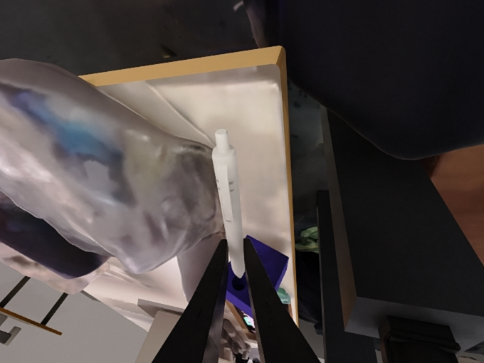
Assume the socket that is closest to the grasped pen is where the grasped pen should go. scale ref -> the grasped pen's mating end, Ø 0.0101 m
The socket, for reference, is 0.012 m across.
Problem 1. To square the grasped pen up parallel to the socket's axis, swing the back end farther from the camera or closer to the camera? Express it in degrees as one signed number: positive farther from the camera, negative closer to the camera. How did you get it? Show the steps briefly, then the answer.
If it were straight, the grasped pen would be seen about 21° from end-on
It's seen about 20° from end-on
Its back end leans 21 - 20 = 1° closer to the camera, so its leading end points farther from the camera
Final answer: 1
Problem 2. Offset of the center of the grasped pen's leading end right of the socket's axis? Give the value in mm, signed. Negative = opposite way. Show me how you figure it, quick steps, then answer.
Leading end at [240, 278], socket at [239, 282]
Gap along the axis ≈ 8.3 mm
Pushed straight in, it lands at [240, 282]
Its miss has a component of 1.8 px right
Scale that way ≈ 1.21 px/mm
Offset = 1.8 / 1.21 = 1.5 mm
Final answer: 1.5
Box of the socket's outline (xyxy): [231, 274, 246, 290]
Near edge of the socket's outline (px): [240, 290]
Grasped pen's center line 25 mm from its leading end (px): [238, 264]
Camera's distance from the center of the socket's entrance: 20.6 cm
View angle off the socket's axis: 21 degrees
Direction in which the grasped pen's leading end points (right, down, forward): [0.05, 0.75, 0.66]
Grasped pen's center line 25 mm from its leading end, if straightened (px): [238, 263]
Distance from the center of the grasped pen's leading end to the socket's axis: 1.5 mm
